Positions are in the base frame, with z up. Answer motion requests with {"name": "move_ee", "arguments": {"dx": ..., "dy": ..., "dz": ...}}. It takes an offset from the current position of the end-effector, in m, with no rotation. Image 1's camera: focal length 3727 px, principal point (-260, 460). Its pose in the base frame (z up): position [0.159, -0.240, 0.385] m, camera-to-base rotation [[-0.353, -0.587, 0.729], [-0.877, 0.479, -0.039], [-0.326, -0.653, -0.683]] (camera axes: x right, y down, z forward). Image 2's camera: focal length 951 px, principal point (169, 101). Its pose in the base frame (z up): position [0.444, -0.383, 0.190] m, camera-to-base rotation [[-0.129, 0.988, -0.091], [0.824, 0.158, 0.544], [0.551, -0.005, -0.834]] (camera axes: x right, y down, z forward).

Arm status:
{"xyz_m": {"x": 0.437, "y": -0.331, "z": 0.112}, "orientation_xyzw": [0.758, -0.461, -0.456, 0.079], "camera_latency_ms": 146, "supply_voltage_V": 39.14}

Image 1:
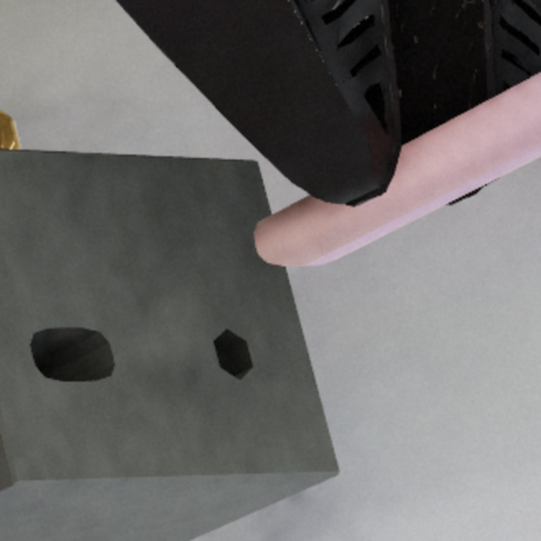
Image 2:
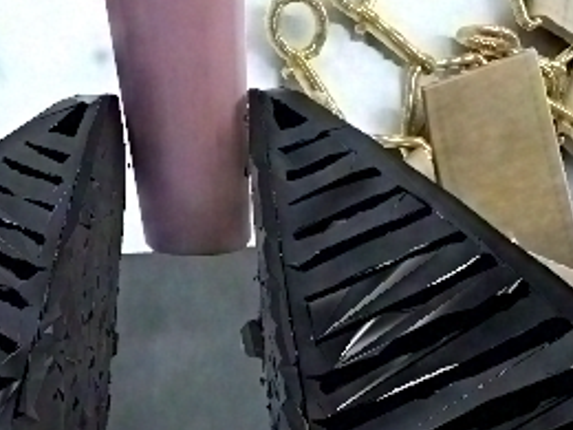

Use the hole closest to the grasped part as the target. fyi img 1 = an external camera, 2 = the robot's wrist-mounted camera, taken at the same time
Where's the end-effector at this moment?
{"x": 0.437, "y": -0.331, "z": 0.112}
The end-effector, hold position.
{"name": "move_ee", "arguments": {"dx": 0.000, "dy": 0.000, "dz": 0.000}}
